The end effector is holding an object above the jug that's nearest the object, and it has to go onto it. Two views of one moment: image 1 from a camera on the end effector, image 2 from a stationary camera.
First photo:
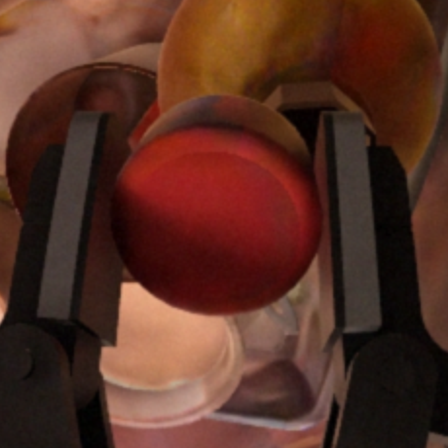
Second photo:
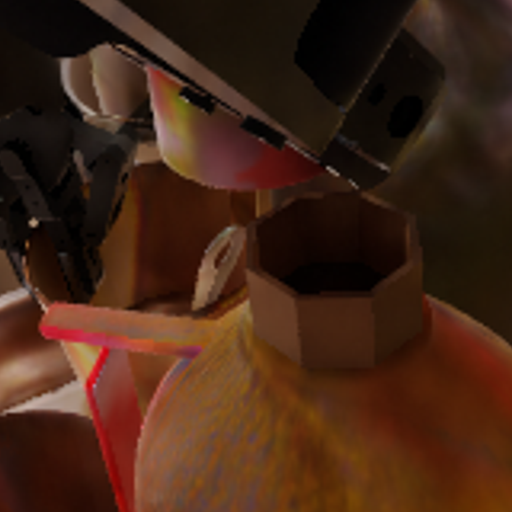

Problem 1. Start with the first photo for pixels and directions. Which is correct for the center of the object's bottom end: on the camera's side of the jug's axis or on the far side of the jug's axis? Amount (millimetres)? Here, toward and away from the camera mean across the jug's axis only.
Camera's side, 1 mm
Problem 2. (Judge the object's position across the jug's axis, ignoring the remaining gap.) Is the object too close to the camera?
Yes.
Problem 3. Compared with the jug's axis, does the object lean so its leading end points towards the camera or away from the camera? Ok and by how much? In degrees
Away, 2°
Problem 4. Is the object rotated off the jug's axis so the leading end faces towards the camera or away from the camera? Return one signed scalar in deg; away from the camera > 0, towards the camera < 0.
2
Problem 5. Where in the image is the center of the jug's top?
(312, 164)
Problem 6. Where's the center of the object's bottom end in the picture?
(223, 182)
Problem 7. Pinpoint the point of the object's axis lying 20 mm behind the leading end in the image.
(215, 227)
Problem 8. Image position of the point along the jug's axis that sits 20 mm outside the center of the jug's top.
(319, 204)
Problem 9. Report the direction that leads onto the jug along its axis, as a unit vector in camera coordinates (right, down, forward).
[0.00, -0.33, 0.94]
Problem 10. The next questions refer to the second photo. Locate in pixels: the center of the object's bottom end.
(258, 136)
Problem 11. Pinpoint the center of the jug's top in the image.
(330, 241)
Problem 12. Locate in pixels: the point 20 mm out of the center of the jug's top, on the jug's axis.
(323, 143)
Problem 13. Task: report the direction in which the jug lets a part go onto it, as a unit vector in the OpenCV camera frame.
[0.24, 0.78, 0.58]
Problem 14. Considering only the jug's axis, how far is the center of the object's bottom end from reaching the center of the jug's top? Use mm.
13 mm
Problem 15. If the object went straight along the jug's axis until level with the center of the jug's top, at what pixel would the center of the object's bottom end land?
(265, 194)
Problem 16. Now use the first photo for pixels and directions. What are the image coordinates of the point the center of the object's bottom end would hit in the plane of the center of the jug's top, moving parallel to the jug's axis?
(227, 157)
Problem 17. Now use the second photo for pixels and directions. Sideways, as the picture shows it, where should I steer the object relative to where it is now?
Further right
